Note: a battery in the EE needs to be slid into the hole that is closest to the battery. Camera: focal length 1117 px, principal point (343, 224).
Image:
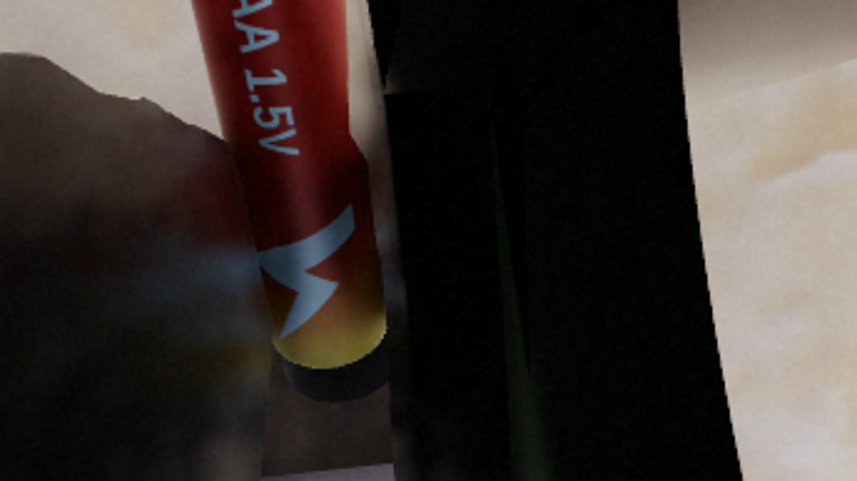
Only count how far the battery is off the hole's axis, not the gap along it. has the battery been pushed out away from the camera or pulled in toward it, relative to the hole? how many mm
pulled in toward the camera, 1.7 mm
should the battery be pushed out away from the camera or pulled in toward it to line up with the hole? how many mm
pushed out away from the camera, 1.7 mm
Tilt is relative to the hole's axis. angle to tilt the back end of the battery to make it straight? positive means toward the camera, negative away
+2°
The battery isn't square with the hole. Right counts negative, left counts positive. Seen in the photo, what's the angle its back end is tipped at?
-8°
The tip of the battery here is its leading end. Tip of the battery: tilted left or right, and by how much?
Left by 8°
